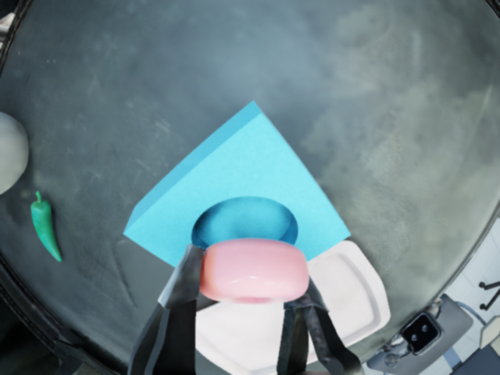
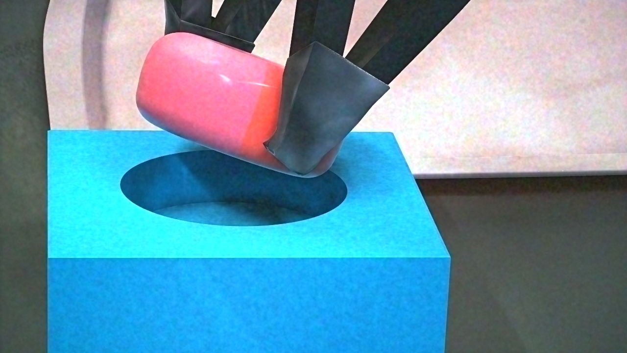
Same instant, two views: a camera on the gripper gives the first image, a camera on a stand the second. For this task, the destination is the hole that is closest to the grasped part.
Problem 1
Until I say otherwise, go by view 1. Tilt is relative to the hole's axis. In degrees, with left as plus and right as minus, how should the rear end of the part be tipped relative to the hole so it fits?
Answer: -9°
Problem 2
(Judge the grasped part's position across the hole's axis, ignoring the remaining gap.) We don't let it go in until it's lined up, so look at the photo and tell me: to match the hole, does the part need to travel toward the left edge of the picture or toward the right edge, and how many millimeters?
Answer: Toward the left edge, 3.1 mm
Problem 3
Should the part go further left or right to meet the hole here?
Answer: left
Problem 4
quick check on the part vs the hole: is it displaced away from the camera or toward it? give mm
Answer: away from the camera, 1.0 mm
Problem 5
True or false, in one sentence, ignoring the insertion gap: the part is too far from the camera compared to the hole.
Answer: True, it is too far from the camera.
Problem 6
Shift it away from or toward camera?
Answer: Toward
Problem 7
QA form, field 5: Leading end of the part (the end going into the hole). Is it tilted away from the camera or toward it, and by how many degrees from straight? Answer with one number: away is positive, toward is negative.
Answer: -21°
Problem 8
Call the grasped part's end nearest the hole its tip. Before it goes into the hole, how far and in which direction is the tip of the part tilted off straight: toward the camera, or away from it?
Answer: 21° toward the camera
